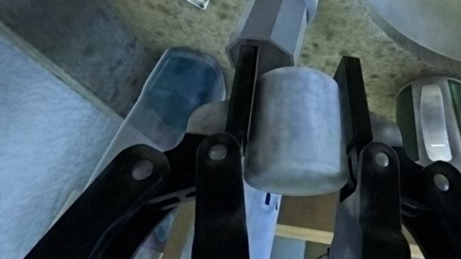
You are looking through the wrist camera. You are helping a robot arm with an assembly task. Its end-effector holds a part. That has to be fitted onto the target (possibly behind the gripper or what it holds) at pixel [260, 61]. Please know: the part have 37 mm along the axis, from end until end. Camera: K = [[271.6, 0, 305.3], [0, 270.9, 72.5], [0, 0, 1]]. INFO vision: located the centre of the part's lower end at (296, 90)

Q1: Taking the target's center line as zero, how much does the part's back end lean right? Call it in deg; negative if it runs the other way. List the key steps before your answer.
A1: Leading end at (296, 90)
30 mm back along its center line: (294, 164)
If it were straight, that would be at (281, 162)
The difference has a component of 13.4 px right
At about 2.94 px/mm, that's 13.4 / 2.94 = 4.6 mm
Its back end leans asin(4.6 / 30) = 9° that way, so its leading end points left
=> 9

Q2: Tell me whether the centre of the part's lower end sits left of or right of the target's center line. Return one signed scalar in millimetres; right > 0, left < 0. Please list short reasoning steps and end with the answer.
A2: Leading end at (296, 90), target at (260, 61)
Gap along the axis ≈ 7.7 mm
Pushed straight on, it lands at (299, 75)
Its miss has a component of 41.6 px right
Scale that way ≈ 2.41 px/mm
Offset = 41.6 / 2.41 = 17.3 mm
=> 17.3

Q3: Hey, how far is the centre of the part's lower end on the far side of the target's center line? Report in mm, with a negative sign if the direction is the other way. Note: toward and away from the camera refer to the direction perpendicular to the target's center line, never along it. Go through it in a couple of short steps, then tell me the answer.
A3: Leading end at (296, 90), target at (260, 61)
Gap along the axis ≈ 7.7 mm
Pushed straight on, it lands at (299, 75)
Its miss has a component of 3.1 px away from the camera
Scale that way ≈ 1.47 px/mm
Offset = 3.1 / 1.47 = 2.1 mm
=> 2.1

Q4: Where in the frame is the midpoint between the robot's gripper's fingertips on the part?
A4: (297, 64)

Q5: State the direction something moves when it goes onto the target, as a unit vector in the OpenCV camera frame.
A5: [0.15, -0.77, 0.62]

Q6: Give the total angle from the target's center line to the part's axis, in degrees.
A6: 9°
